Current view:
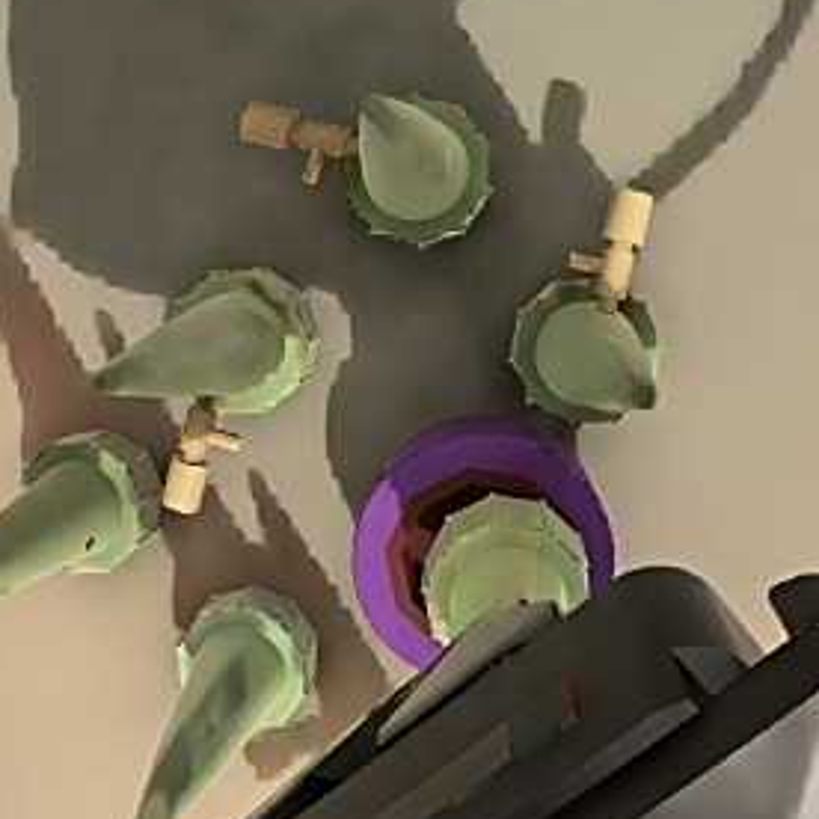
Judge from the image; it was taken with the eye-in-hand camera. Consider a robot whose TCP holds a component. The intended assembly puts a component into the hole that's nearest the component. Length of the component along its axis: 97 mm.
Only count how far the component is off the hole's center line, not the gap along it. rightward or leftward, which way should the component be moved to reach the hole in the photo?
leftward
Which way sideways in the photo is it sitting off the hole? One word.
right
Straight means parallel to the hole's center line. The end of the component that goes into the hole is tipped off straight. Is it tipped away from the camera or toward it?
toward
